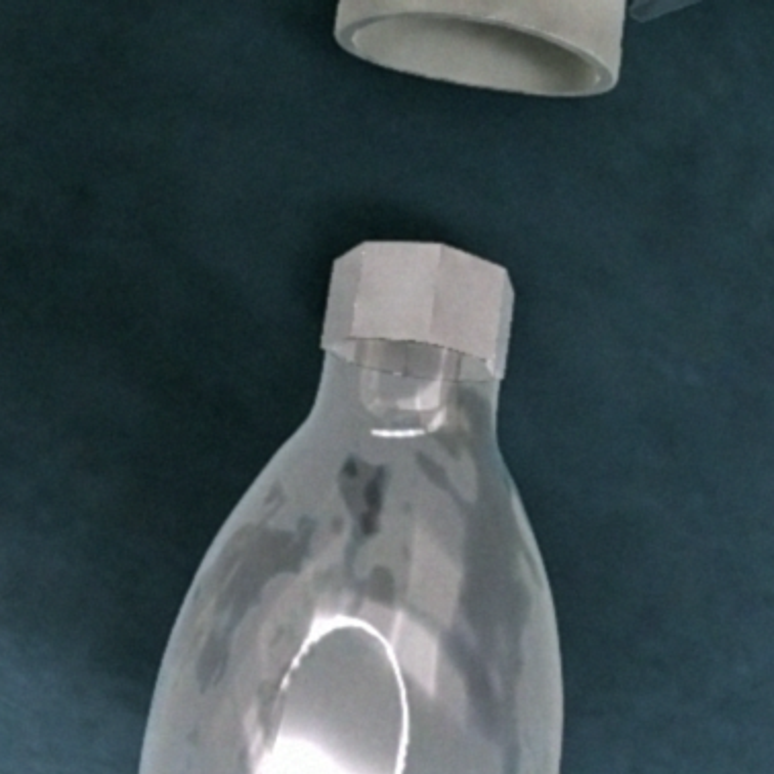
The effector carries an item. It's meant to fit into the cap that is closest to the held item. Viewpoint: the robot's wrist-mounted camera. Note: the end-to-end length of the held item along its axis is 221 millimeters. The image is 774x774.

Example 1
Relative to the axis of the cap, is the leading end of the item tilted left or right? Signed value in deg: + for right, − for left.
-1

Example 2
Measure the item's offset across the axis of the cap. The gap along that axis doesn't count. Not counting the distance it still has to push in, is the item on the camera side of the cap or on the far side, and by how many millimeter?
On the far side, 17.4 mm.

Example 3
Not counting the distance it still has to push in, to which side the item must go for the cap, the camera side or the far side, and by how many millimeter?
To the camera side, 17.4 mm.

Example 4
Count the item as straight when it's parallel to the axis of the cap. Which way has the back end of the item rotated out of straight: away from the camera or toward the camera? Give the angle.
Toward the camera, 23°

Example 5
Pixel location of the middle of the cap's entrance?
[475, 57]

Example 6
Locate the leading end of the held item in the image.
[425, 274]

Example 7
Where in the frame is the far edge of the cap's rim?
[470, 82]

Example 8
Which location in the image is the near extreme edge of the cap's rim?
[482, 22]

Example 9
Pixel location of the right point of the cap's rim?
[596, 84]

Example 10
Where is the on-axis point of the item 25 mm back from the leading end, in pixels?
[402, 436]

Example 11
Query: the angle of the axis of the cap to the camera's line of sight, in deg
74

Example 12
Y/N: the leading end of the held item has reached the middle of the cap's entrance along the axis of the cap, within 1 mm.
no

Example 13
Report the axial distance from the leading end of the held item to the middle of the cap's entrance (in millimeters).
30.0

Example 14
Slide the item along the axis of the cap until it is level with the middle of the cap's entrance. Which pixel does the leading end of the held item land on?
[454, 85]

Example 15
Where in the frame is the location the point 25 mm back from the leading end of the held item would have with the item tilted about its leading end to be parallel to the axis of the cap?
[401, 428]
